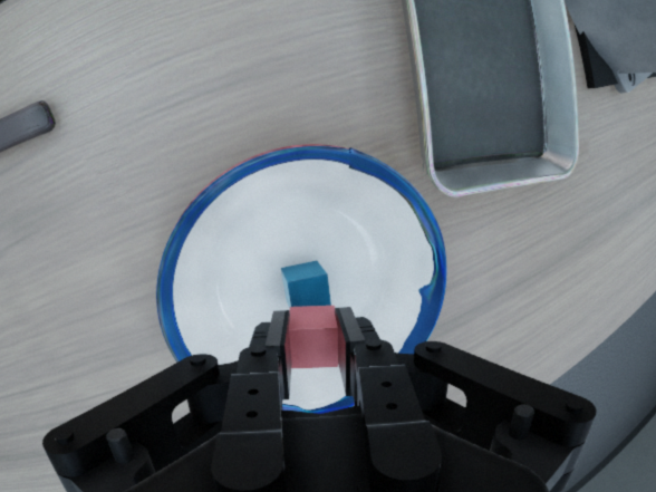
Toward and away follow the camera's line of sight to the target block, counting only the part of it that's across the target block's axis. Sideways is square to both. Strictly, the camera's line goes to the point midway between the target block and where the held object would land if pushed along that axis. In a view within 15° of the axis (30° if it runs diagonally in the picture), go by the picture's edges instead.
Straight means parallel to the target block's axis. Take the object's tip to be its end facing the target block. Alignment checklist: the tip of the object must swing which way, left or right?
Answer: left
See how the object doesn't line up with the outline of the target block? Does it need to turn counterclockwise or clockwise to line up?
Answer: counterclockwise
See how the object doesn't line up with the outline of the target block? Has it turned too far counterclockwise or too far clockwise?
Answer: clockwise
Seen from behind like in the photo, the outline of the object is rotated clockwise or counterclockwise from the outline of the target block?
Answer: clockwise
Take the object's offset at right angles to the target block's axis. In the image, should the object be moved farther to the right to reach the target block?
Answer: Yes
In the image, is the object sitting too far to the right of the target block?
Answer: No
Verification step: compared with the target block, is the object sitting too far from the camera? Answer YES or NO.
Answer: YES
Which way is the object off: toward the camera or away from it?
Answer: Away from the camera, 5.5 mm.
